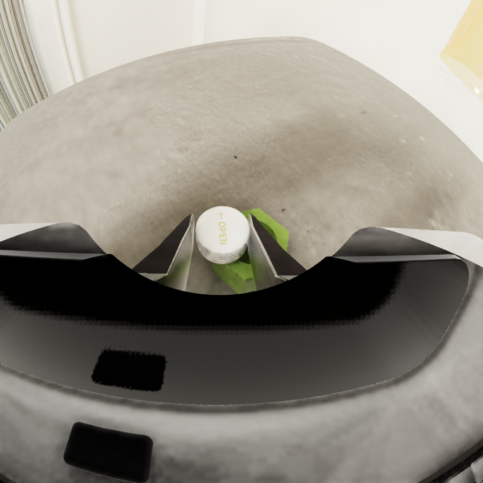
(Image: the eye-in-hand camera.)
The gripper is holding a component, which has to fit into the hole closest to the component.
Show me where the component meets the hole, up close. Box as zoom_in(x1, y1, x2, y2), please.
zoom_in(130, 170, 330, 370)
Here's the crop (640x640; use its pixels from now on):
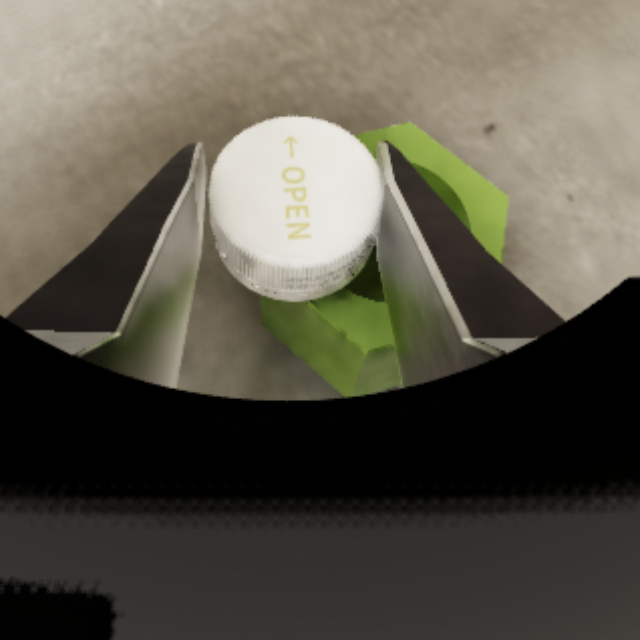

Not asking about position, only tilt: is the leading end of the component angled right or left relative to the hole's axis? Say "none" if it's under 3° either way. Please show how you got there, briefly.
Leading end at (294, 226)
10 mm back along its center line: (295, 200)
If it were straight, that would be at (296, 199)
The difference has a component of 0.5 px left
At about 5.74 px/mm, that's 0.5 / 5.74 = 0.1 mm
Its top leans asin(0.1 / 10) = 1° that way, so its leading end points right
Answer: none

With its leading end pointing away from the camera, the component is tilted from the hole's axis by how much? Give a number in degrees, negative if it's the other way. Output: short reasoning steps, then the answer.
If it were straight, the component would be seen about 28° from end-on
It's seen about 27° from end-on
Its top leans 28 - 27 = 1° toward the camera, so its leading end points away from the camera
Answer: +1

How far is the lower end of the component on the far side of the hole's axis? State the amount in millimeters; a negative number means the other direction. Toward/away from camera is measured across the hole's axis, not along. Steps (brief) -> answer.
Leading end at (294, 226), hole at (391, 227)
Gap along the axis ≈ 2.3 mm
Pushed straight in, it lands at (293, 232)
Its miss has a component of 23.9 px toward the camera
Scale that way ≈ 4.68 px/mm
Offset = 23.9 / 4.68 = 5.1 mm
Answer: -5.1

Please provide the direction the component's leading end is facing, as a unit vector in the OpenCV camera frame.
[-0.10, 0.45, 0.89]
